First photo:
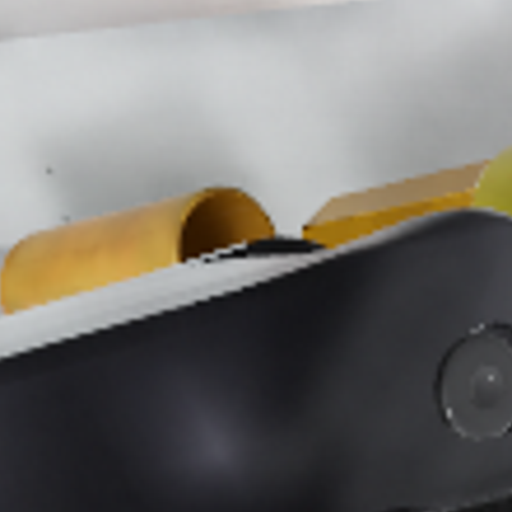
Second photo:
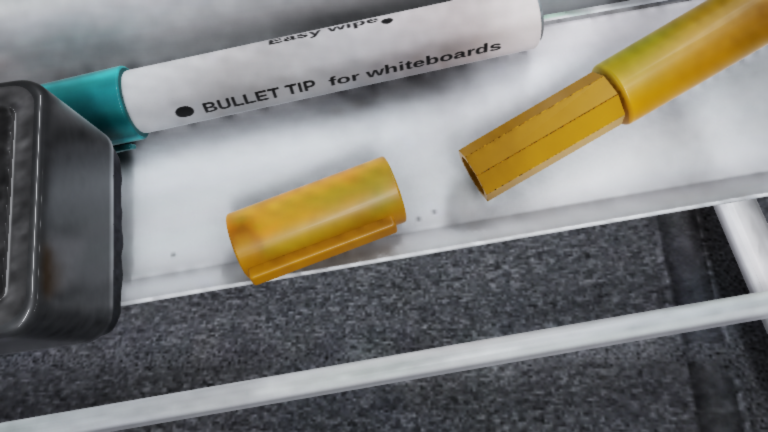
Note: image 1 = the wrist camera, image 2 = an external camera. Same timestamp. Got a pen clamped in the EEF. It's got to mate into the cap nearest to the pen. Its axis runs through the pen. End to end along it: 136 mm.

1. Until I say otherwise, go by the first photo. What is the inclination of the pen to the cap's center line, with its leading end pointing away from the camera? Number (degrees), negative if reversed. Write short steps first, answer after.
If it were straight, the pen would be seen about 43° from end-on
It's seen about 30° from end-on
Its rear end leans 43 - 30 = 13° nearer to the camera, so its leading end points further from the camera
Answer: +13

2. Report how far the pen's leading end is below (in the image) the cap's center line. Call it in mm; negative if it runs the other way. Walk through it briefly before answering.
Leading end at (351, 256), cap at (229, 254)
Gap along the axis ≈ 18.3 mm
Pushed straight in, it lands at (247, 274)
Its miss has a component of 22.6 px toward the bottom of the picture
Scale that way ≈ 8.53 px/mm
Offset = 22.6 / 8.53 = 2.6 mm
Answer: +2.6

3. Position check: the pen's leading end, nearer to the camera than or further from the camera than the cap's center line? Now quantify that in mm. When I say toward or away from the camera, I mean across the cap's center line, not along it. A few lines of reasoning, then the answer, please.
The first photo: leading end at (351, 256), cap at (229, 254)
The second photo: leading end at (473, 175), cap at (394, 188)
Let g be the gap along the axis, d the offset away from the first photo's camera, and s the offset downward in the first photo
s ≈ 2.7 mm
In the first photo it looks 13.3 mm out along the axis: 0.64 g + 0.77 d - 0.01 s = 13.3
In the second photo it looks 18.3 mm out along the axis: 0.99 g - 0.07 d + 0.09 s = 18.3
Solving: g = 18.4 mm, d = 2.0 mm
Answer: further, 2.0 mm
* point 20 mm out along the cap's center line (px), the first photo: (343, 233)
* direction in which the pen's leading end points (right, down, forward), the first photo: [-0.56, 0.06, 0.82]
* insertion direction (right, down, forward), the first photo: [-0.73, 0.09, 0.67]
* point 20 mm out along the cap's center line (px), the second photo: (474, 160)
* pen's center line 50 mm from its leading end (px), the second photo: (662, 65)
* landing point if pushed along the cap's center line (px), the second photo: (399, 202)
